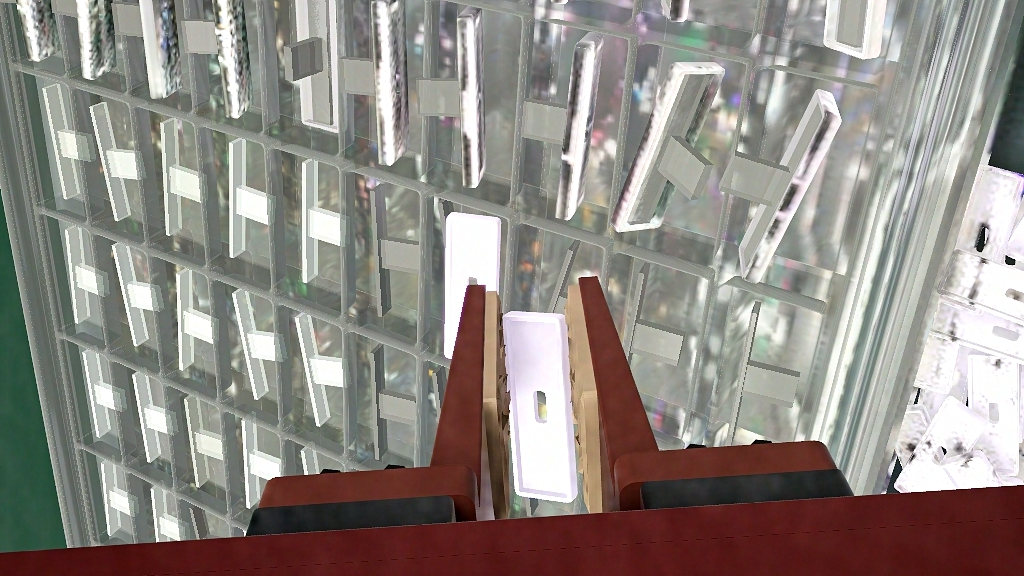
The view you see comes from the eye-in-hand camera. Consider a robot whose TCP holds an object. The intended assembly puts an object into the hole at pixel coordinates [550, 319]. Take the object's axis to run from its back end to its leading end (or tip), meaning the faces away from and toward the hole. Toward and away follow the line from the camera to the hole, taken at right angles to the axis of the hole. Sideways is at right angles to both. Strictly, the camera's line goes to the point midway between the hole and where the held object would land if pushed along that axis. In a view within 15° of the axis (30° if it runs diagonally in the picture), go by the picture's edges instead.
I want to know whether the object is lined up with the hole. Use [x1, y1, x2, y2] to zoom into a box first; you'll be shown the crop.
[450, 196, 830, 576]
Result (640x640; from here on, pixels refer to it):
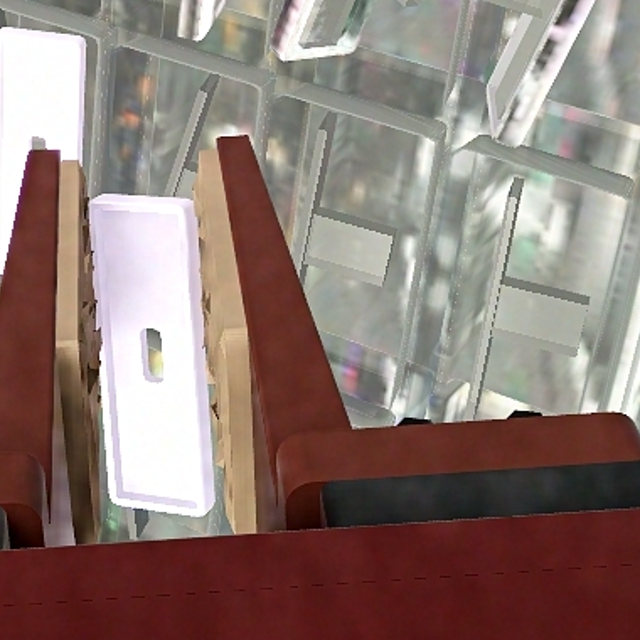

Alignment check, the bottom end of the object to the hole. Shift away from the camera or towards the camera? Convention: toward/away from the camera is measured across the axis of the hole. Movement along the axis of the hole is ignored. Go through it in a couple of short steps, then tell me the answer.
Leading end at (158, 350), hole at (169, 207)
Gap along the axis ≈ 32.9 mm
Pushed straight in, it lands at (282, 226)
Its miss has a component of 68.9 px towards the camera
Scale that way ≈ 6.2 px/mm
Offset = 68.9 / 6.2 = 11.1 mm
So: away

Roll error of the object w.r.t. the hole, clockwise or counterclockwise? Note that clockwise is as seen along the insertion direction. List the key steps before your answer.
Across its leading end, its midline runs from (147, 194) to (168, 500)
Matched to the hole, that would run from (184, 201) to (133, 490)
So it's rolled about 14° counterclockwise
So: counterclockwise

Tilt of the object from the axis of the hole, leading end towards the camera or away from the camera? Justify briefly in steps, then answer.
If it were straight, the object would be seen about 42° from end-on
It's seen about 32° from end-on
Its back end leans 42 - 32 = 10° towards the camera, so its leading end points away from the camera
So: away

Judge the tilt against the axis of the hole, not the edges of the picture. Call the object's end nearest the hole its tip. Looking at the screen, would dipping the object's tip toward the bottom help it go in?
No

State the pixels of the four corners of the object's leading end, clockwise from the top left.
(98, 192), (197, 197), (217, 507), (121, 493)

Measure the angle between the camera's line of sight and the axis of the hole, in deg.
39
